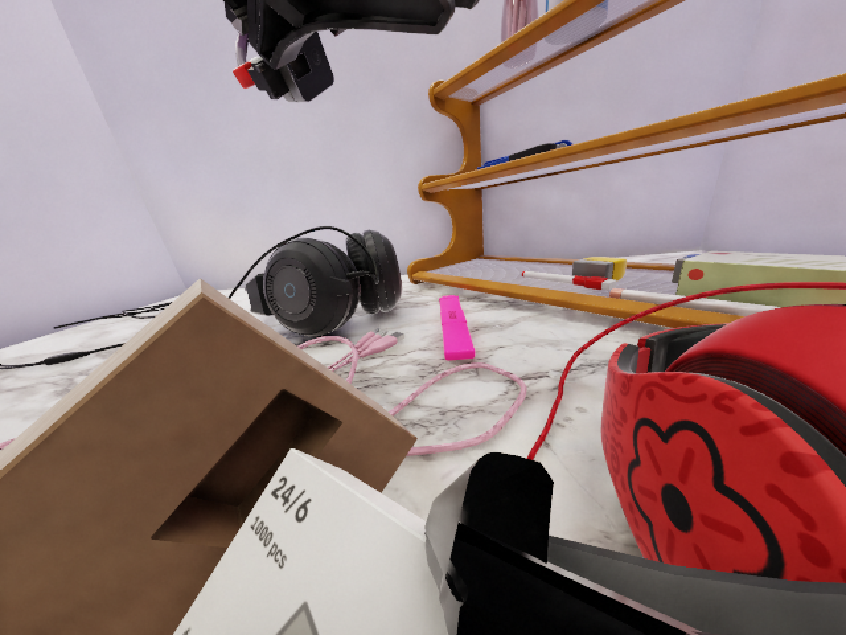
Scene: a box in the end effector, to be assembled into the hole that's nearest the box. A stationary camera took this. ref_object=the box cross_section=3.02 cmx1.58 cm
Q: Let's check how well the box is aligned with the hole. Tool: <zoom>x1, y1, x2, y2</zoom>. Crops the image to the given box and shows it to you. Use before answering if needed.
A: <zoom>80, 215, 500, 635</zoom>
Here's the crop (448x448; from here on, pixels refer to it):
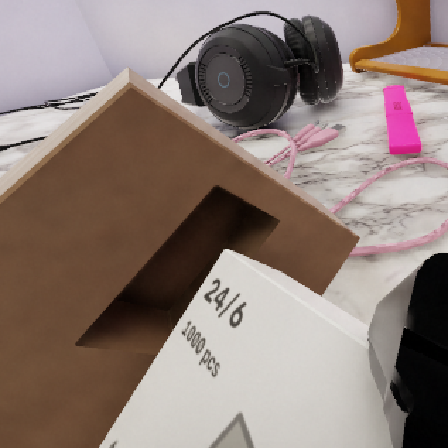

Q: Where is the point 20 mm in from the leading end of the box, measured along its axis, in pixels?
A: (266,428)

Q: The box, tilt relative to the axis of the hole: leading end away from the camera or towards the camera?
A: away

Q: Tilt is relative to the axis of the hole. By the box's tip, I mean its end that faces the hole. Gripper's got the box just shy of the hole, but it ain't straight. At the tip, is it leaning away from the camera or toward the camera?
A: Away

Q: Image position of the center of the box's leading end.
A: (205,348)

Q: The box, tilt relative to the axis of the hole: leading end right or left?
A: left

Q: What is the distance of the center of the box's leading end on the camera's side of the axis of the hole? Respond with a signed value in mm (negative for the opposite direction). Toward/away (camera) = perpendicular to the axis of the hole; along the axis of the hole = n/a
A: -3.9

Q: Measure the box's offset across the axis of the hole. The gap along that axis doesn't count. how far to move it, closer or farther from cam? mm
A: closer, 3.9 mm

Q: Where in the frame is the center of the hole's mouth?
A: (195,272)

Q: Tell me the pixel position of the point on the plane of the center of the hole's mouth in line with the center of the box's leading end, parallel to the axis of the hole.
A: (190,290)

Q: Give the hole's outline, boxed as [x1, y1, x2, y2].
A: [73, 184, 280, 357]
